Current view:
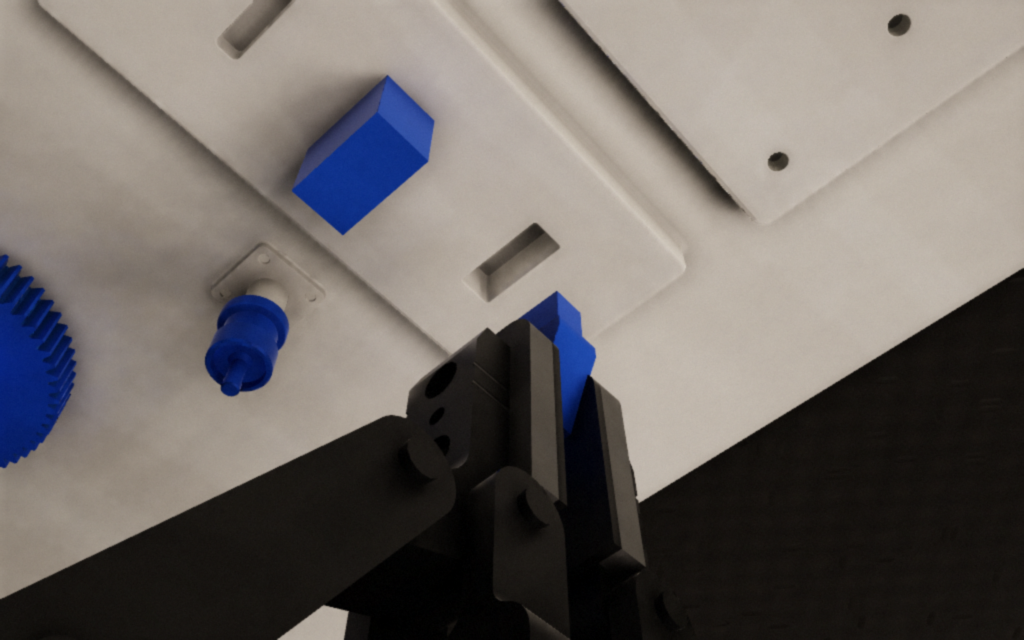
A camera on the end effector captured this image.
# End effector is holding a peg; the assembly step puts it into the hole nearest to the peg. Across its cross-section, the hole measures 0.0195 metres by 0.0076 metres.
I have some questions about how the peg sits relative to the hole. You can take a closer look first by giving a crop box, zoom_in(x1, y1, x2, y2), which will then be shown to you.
zoom_in(400, 160, 670, 430)
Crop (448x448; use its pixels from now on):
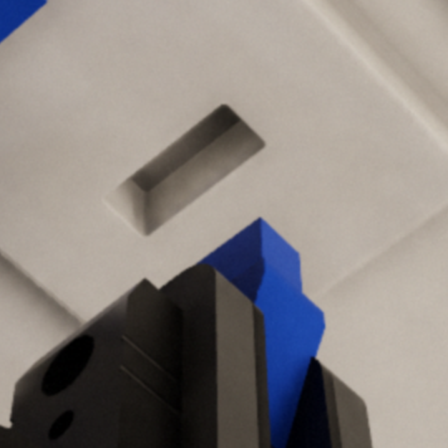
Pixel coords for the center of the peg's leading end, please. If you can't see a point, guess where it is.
(213, 283)
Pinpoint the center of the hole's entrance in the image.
(183, 172)
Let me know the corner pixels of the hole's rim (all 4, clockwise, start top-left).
(101, 199), (224, 102), (267, 145), (145, 238)
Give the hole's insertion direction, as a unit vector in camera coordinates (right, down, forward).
[0.00, -0.57, 0.82]
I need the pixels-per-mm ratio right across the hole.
8.5
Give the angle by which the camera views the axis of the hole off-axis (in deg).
31.5
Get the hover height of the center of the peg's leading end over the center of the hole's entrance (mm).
25.6
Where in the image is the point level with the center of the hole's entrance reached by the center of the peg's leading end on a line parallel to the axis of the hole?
(210, 157)
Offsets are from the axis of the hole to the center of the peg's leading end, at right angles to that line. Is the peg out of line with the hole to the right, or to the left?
right
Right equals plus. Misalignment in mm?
3.2 mm
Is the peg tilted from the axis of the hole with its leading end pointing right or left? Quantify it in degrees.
0.6° right
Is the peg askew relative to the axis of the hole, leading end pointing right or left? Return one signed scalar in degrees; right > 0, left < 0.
0.6
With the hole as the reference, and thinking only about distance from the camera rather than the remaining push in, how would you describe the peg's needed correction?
Further from the camera
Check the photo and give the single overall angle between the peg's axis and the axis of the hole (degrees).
1.2
